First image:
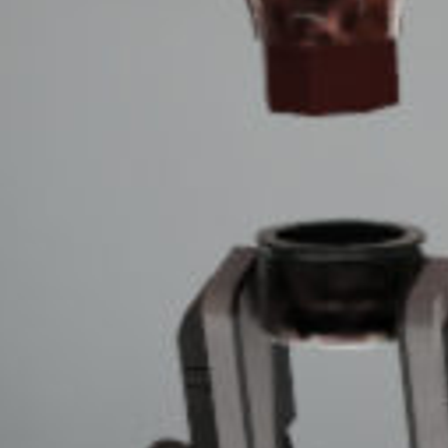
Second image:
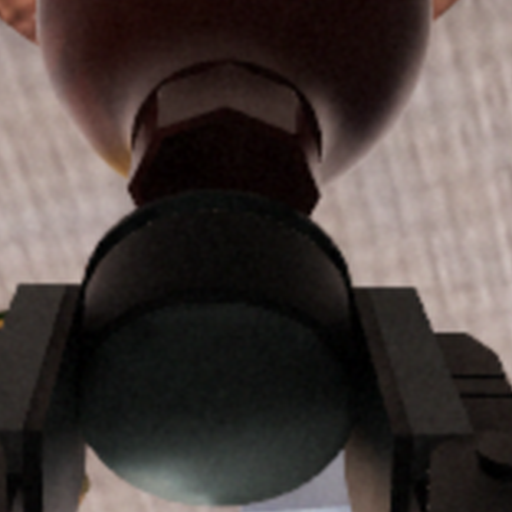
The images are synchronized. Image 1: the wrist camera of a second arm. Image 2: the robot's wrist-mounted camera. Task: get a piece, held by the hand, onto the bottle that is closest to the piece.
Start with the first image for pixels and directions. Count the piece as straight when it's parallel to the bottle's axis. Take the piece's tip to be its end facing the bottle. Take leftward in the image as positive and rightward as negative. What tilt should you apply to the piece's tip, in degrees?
3°
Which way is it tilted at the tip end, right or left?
right
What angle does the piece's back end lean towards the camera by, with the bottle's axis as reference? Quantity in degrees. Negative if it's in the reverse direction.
4
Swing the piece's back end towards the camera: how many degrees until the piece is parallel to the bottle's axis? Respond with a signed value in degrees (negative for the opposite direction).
-4
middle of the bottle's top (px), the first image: (332, 103)
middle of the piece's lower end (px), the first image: (341, 233)
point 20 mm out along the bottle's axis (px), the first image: (339, 214)
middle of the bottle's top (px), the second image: (223, 192)
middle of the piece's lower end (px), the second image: (216, 299)
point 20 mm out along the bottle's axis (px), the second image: (218, 280)
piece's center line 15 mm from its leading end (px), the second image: (215, 393)
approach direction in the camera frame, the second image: [0.06, -0.45, 0.89]
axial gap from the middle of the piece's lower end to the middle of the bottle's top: 23.5 mm
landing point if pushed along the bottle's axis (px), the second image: (222, 193)
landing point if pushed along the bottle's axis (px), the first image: (333, 103)
